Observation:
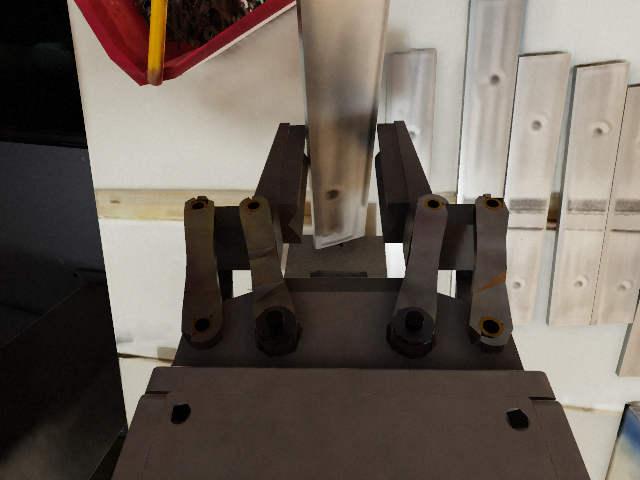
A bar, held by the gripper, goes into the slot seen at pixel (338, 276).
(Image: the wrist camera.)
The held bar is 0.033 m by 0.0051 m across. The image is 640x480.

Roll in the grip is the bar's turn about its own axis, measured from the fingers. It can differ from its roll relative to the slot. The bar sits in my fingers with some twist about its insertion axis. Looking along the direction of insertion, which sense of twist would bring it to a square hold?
Clockwise

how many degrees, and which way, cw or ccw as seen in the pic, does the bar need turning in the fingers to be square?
20° cw

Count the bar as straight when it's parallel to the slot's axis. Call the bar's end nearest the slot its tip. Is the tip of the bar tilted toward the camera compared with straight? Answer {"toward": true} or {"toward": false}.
{"toward": false}

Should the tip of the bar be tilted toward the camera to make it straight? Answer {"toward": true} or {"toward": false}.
{"toward": true}

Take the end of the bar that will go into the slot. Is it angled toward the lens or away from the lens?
Away from the lens

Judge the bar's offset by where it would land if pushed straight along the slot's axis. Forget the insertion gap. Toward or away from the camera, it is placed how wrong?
Too far away from the camera

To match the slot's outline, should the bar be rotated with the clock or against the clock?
with

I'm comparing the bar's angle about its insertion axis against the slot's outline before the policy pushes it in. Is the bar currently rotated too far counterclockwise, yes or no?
Yes.
